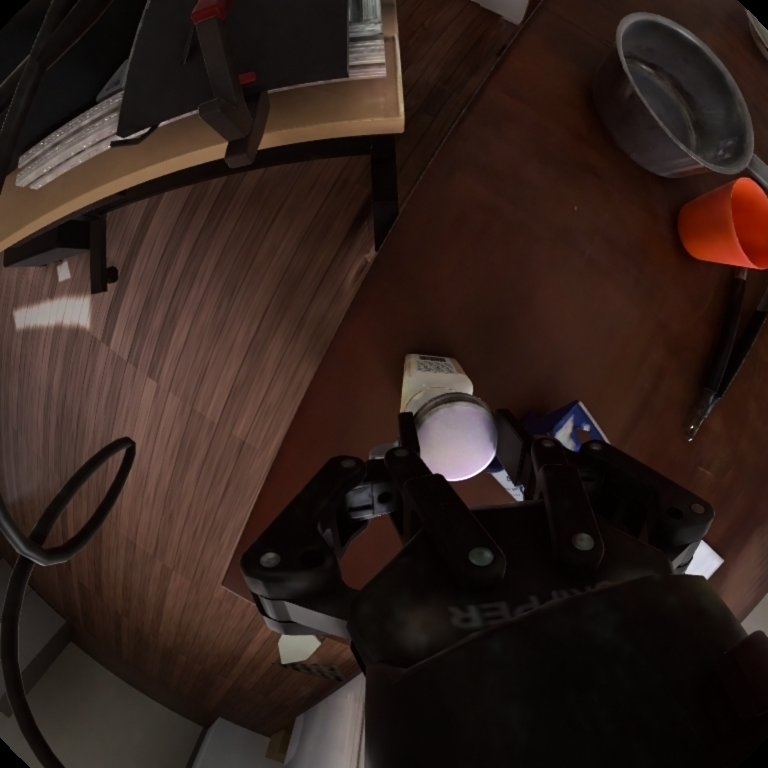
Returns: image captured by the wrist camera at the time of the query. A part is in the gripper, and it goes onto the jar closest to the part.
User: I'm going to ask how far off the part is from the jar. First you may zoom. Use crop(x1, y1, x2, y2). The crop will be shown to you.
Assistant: crop(370, 360, 520, 510)
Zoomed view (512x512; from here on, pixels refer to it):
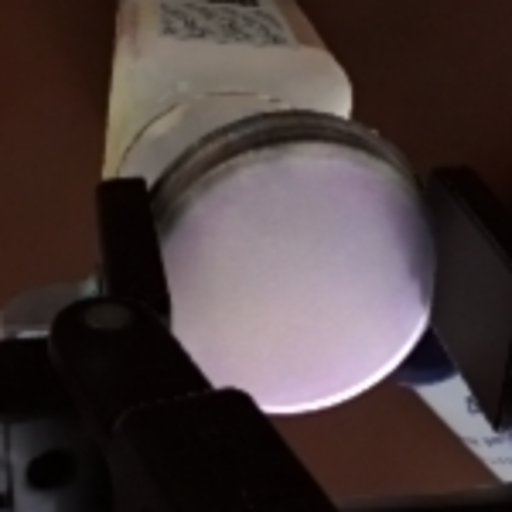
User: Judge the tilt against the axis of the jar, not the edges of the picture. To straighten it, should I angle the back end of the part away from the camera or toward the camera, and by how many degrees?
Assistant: Toward the camera, 6 degrees
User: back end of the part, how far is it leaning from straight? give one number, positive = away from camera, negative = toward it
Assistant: +6°
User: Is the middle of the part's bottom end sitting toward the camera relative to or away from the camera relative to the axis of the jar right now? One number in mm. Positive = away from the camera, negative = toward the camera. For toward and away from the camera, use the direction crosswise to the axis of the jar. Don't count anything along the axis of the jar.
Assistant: -1
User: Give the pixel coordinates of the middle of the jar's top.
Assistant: [234, 227]
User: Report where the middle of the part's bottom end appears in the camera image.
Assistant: [282, 252]
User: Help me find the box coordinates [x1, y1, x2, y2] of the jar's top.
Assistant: [111, 107, 356, 337]
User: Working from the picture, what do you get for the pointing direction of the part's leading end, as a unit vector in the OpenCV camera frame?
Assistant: [-0.01, -0.33, 0.94]
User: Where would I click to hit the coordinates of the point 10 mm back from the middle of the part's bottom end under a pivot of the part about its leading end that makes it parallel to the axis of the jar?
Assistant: [290, 279]
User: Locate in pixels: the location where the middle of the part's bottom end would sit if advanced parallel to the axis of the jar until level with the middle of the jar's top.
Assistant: [270, 212]
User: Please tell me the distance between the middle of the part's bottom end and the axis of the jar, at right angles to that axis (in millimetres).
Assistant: 6
